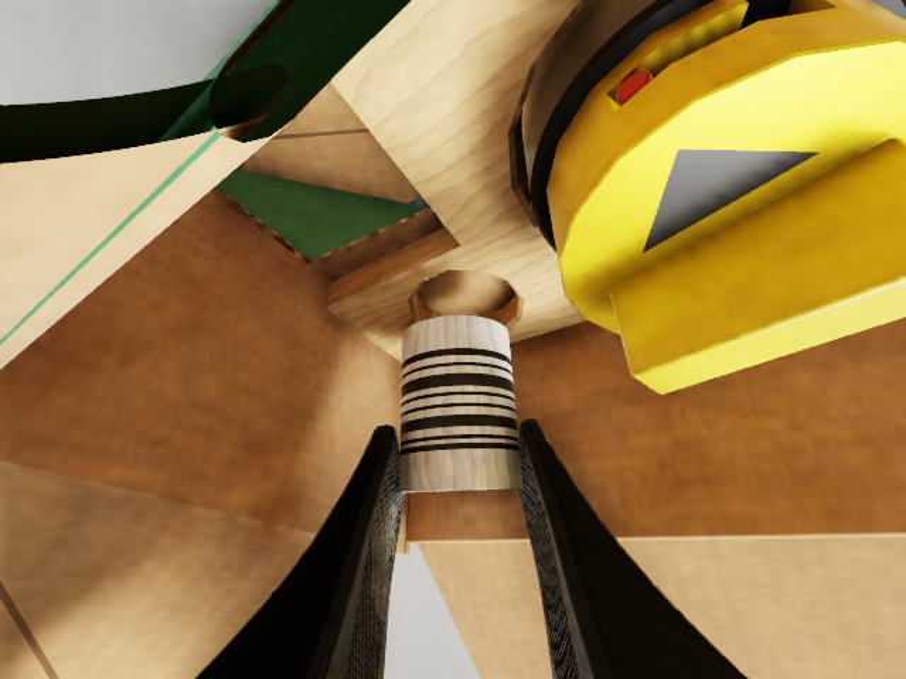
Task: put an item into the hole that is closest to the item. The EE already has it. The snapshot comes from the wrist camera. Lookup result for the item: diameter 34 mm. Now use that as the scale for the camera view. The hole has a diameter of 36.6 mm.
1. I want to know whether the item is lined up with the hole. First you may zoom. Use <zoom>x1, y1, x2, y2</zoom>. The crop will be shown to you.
<zoom>290, 160, 680, 550</zoom>
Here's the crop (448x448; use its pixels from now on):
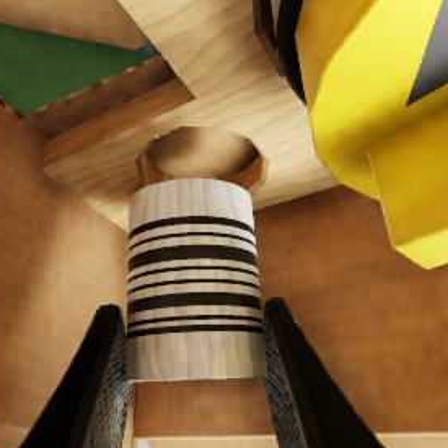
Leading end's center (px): [189, 203]
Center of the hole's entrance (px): [202, 172]
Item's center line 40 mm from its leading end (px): [196, 353]
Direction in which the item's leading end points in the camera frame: [-0.04, -0.93, 0.37]
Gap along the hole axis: 14.1 mm
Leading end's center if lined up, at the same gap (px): [201, 210]
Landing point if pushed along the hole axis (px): [191, 164]
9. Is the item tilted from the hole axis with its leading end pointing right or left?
Left
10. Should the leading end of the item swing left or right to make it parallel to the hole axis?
Right
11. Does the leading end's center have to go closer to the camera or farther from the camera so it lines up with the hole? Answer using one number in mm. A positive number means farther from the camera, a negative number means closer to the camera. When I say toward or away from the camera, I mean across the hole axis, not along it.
+3.5
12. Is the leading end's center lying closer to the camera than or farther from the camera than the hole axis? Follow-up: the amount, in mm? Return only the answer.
Closer, 3.5 mm
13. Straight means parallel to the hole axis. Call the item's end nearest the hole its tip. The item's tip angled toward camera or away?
toward
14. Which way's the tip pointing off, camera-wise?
Toward the camera.
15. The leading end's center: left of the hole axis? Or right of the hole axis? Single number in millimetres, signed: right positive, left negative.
-3.3
